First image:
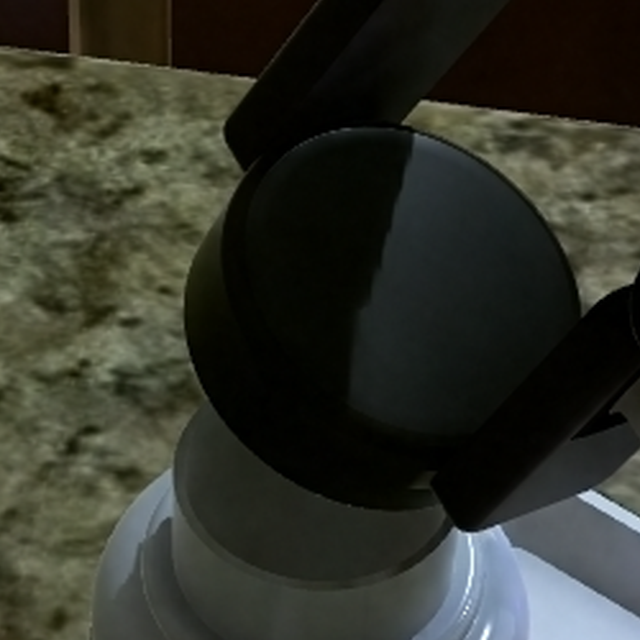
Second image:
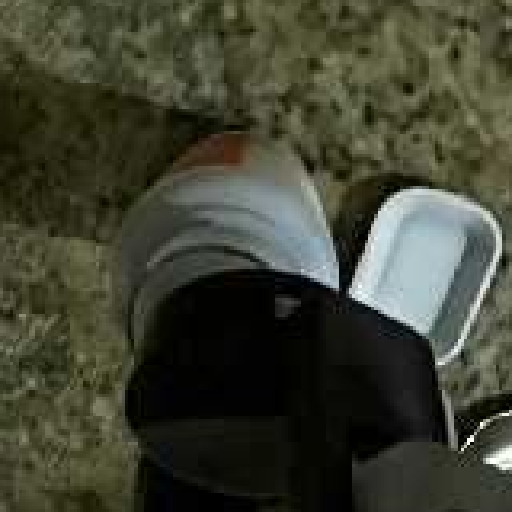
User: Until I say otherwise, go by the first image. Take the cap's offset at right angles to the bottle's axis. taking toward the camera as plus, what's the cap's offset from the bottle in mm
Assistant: -8.2 mm
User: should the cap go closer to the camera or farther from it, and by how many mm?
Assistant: closer to the camera, 8.2 mm
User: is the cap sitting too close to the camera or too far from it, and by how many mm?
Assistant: too far from the camera, 8.2 mm
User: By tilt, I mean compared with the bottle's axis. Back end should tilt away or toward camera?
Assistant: away
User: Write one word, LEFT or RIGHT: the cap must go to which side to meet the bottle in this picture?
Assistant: LEFT
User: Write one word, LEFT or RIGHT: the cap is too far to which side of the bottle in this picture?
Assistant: RIGHT
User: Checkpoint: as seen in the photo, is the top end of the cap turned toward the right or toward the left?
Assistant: right
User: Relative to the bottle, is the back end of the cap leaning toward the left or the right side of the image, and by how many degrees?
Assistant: Toward the right side, 20 degrees
